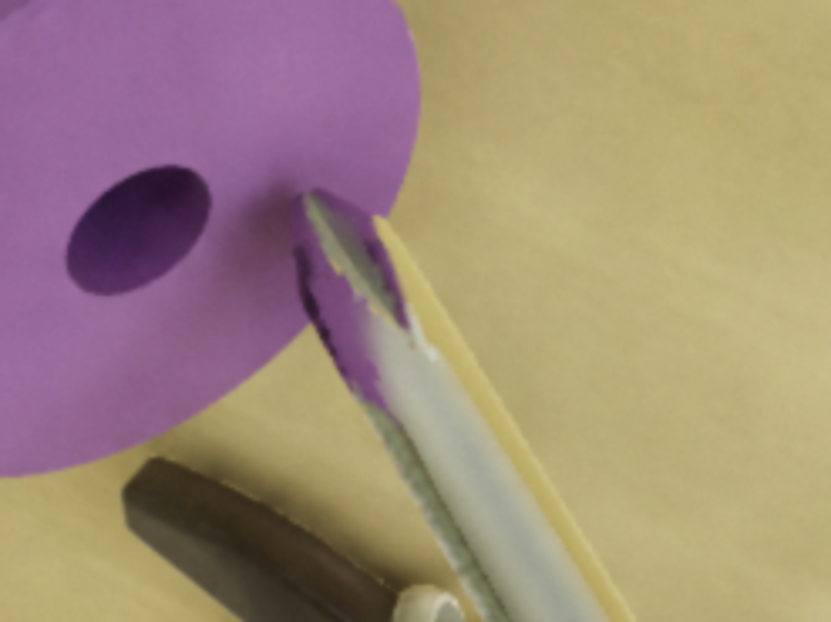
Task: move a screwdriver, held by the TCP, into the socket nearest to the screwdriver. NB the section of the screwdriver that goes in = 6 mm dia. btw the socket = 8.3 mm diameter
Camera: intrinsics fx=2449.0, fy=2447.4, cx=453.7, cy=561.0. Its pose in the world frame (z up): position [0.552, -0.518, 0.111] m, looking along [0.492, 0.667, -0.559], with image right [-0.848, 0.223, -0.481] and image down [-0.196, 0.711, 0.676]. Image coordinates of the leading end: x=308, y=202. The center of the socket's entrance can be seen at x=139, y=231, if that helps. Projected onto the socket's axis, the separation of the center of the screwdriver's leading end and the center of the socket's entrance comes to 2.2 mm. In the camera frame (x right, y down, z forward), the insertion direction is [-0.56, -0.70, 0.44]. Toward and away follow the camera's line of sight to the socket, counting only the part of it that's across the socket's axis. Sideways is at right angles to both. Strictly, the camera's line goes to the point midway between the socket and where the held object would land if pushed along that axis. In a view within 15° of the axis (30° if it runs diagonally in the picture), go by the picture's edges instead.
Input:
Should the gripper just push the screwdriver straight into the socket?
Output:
Not yet. Tilt the screwdriver's tail end 8° right, pivoting on its leading end. Move the screwdriver 7.5 mm left and 4.2 mm toward the camera. Then guide it straight in.
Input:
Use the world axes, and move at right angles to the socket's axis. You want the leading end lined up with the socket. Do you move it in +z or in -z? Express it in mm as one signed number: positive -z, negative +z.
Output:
-7.7
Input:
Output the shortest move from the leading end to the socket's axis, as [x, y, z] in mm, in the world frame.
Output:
[3.5, -1.6, 7.7]
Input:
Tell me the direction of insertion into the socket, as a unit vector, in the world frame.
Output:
[0.83, -0.33, -0.45]
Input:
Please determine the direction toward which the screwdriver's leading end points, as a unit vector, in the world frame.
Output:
[0.75, -0.34, -0.56]
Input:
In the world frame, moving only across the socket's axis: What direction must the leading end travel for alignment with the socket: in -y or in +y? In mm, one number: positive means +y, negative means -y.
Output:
-1.6
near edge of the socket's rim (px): x=104, y=192
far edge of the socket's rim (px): x=172, y=268
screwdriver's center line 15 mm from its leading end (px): x=440, y=422
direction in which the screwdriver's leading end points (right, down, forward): [-0.45, -0.77, 0.45]
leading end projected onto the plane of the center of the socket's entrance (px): x=285, y=175
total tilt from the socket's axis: 8°
